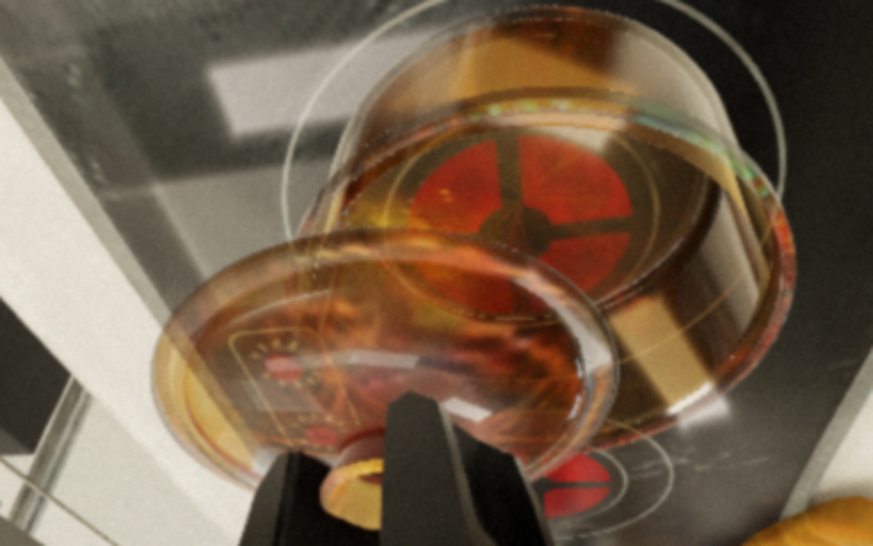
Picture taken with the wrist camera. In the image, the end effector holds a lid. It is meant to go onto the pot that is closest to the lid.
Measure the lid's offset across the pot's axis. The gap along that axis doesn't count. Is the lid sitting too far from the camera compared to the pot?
Yes

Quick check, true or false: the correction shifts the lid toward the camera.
True

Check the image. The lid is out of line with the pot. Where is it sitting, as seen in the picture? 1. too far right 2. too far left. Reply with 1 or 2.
2

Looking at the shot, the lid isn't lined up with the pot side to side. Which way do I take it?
Right

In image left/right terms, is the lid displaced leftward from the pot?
Yes

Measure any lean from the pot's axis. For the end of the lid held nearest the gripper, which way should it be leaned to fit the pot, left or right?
left

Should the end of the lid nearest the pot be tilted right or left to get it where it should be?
right
